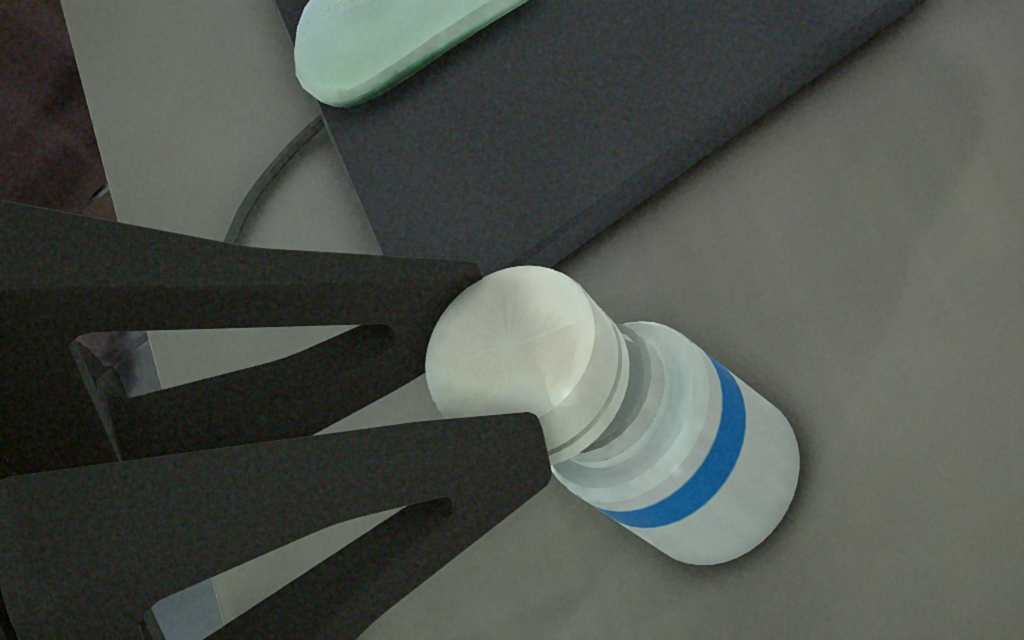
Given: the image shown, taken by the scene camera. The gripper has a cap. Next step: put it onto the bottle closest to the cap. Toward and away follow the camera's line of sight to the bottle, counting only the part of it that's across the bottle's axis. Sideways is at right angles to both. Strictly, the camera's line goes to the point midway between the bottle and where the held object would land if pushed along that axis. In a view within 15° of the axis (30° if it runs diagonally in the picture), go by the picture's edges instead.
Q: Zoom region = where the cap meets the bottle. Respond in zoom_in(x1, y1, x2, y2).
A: zoom_in(450, 270, 750, 570)
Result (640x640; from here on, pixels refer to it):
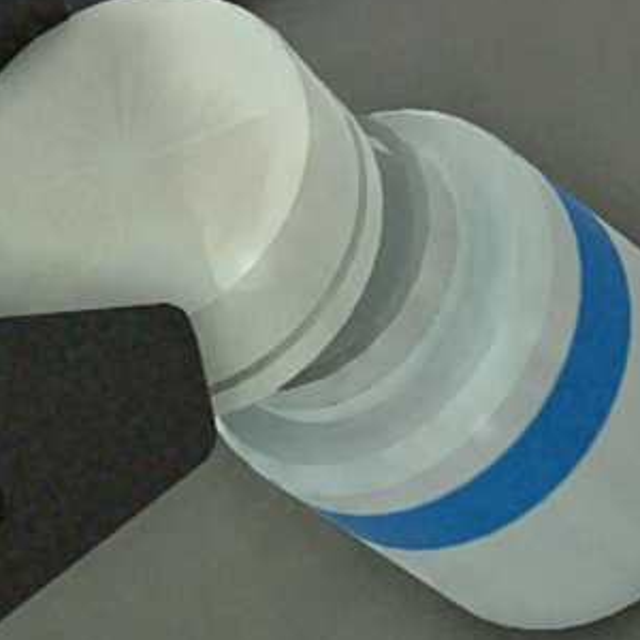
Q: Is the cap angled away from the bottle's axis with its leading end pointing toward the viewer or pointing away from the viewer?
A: away
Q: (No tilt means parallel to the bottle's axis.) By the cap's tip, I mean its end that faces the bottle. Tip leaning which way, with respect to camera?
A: Away from the camera.
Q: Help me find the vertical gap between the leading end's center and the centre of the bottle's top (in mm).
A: 8.6
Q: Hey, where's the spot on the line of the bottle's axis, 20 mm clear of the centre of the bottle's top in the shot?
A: (141, 132)
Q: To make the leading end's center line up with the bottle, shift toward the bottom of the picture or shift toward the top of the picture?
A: up
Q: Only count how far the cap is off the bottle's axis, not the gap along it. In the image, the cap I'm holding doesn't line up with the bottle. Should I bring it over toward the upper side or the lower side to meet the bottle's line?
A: upper
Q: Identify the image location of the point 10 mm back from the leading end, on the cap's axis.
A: (136, 176)
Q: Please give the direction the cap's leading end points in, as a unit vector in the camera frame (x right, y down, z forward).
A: [0.40, 0.45, 0.80]
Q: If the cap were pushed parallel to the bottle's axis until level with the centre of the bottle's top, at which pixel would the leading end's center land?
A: (262, 290)
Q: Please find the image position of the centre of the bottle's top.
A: (299, 249)
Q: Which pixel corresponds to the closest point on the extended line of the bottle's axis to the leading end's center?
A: (232, 199)
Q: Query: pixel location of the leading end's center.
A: (195, 241)
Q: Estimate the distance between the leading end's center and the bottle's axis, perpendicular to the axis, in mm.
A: 3.8
